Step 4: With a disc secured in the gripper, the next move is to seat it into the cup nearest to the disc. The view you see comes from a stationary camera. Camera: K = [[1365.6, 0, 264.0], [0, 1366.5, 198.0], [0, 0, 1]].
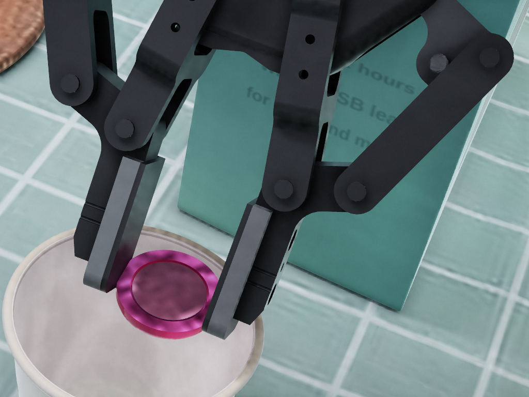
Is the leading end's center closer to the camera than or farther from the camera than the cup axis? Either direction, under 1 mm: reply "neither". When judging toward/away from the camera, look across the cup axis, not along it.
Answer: farther

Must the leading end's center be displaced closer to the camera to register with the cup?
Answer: yes

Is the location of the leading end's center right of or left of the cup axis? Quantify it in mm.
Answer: right, 8.1 mm

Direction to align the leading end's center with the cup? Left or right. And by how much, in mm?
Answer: left, 8.1 mm

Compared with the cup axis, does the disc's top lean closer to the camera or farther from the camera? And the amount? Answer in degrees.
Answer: closer, 1°

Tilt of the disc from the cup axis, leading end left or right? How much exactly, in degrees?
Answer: left, 1°

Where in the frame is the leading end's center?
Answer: [166, 303]

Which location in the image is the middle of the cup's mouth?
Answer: [136, 312]

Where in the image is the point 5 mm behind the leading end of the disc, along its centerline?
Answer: [169, 292]

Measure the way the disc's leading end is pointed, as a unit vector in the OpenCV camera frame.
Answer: [-0.18, 0.70, 0.69]

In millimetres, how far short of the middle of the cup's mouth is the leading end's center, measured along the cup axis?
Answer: 1.8 mm

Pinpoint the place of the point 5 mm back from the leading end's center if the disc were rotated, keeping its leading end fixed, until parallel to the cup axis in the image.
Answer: [169, 291]
